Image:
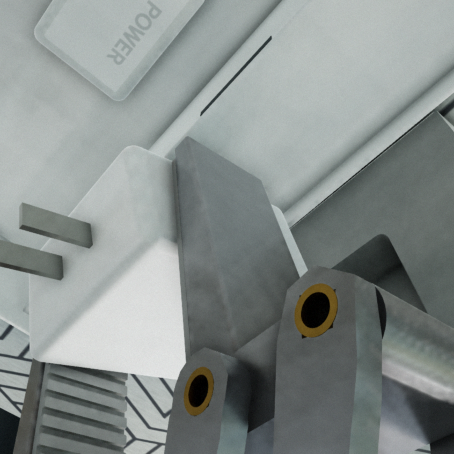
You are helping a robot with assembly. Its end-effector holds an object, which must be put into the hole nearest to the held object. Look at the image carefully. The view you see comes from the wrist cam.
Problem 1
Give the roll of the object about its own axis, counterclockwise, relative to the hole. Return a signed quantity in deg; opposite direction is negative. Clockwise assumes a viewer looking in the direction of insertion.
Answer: 0
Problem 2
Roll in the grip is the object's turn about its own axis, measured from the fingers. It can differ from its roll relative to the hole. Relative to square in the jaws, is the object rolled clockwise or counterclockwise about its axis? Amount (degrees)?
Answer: Counterclockwise, 1 degree
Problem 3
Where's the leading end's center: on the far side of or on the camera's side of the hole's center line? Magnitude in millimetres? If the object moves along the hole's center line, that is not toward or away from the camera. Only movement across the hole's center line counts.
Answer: Far side, 0.8 mm
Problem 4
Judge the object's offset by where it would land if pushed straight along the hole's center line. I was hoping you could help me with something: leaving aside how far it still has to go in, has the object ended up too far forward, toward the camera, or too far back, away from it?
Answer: back
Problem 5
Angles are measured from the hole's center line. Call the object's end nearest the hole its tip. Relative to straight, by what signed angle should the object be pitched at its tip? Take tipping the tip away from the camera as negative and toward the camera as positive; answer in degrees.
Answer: +6°
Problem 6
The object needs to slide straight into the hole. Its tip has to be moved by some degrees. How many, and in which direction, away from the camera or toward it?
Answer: 6 degrees, toward the camera.
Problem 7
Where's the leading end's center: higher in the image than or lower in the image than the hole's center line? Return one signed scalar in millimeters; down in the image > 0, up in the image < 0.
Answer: 6.3
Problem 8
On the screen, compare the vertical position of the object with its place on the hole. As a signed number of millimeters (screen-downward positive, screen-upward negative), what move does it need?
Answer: -6.3 mm
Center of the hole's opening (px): (334, 319)
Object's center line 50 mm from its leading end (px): (83, 254)
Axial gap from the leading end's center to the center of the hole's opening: 37.0 mm
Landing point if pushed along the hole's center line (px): (324, 337)
